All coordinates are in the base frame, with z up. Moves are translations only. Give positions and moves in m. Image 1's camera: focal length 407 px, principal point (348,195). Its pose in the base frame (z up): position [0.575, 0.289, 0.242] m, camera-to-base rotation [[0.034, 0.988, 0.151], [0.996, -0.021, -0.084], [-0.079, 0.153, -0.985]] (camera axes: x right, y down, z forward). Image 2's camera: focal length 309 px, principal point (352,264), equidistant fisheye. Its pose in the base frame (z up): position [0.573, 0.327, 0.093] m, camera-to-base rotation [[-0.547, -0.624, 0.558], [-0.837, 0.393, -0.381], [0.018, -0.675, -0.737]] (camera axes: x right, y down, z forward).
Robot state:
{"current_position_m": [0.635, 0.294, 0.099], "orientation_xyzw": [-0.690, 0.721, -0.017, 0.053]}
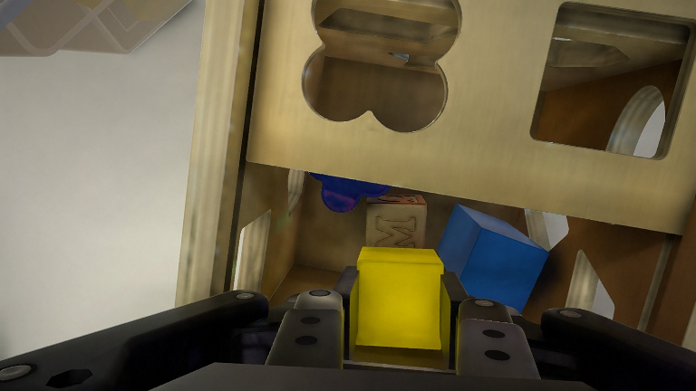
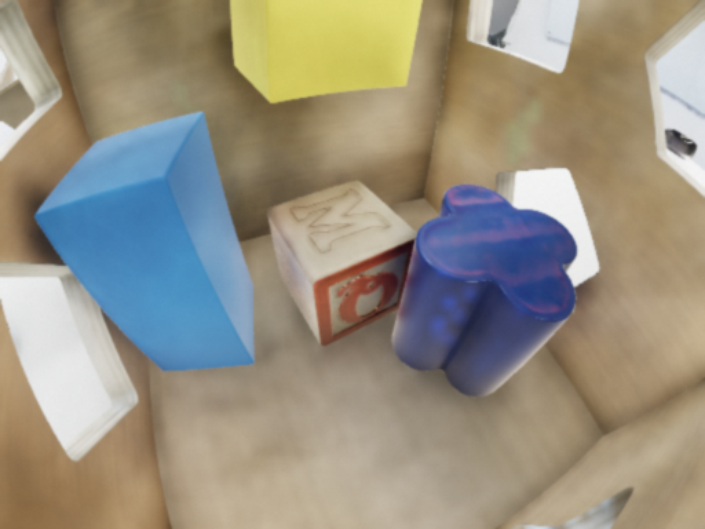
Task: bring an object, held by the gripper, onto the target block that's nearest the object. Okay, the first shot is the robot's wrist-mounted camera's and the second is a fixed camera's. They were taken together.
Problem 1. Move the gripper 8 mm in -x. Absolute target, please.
[0.627, 0.294, 0.099]

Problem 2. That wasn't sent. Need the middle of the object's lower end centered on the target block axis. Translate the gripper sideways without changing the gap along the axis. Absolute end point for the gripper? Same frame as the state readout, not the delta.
[0.622, 0.295, 0.099]
